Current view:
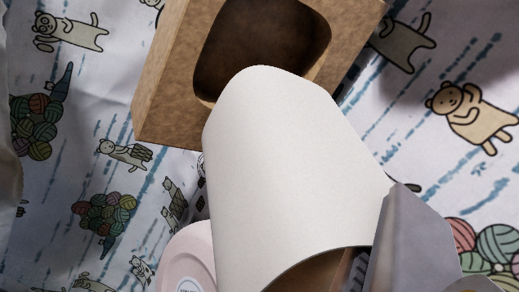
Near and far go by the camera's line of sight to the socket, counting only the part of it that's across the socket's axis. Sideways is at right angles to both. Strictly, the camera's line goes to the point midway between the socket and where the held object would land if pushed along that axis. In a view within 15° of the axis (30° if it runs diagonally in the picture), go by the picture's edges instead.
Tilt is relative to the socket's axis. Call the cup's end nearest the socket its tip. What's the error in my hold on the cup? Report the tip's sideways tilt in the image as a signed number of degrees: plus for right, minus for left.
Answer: 8°
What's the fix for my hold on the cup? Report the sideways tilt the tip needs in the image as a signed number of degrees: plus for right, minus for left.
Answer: -8°
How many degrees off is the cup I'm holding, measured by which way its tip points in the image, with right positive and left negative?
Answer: 8°
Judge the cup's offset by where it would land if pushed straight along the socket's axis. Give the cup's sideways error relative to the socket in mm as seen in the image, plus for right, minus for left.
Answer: -18.1 mm
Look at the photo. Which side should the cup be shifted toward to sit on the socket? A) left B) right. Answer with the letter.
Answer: B
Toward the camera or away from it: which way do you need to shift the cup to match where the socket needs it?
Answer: Toward
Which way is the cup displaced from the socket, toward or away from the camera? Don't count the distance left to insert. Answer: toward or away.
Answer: away
